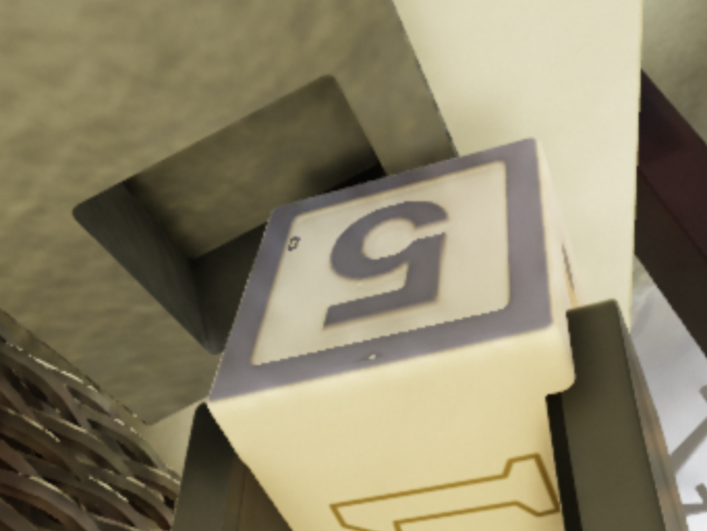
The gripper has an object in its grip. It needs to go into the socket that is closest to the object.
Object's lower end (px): [442, 280]
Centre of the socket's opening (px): [265, 231]
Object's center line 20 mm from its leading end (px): [436, 405]
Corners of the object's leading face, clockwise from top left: [269, 205], [538, 131], [603, 349], [367, 399]
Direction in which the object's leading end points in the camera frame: [0.07, -0.58, 0.81]
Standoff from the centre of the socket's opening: 11 mm
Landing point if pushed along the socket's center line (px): [411, 216]
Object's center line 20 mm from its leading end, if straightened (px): [512, 421]
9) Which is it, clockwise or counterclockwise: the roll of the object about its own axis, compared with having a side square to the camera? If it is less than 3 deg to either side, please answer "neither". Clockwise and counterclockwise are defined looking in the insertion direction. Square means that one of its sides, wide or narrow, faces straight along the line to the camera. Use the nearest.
Counterclockwise
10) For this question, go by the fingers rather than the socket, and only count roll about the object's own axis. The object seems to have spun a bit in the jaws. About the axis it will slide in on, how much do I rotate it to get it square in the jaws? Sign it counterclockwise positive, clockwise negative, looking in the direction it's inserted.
2°
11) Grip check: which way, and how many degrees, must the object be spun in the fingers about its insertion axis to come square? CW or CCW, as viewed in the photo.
CCW 2°
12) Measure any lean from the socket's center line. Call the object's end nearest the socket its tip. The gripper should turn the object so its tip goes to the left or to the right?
So the tip goes to the left.
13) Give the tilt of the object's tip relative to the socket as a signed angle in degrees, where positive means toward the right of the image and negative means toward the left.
+19°
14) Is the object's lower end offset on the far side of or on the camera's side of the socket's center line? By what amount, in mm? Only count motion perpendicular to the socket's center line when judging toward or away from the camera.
7 mm to the far side
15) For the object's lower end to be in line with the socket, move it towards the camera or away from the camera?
Towards
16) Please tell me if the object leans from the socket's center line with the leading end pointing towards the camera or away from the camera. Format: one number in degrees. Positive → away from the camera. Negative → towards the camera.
16
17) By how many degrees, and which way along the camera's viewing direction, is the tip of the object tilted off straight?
16° away from the camera
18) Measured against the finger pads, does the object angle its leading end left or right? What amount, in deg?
0 deg
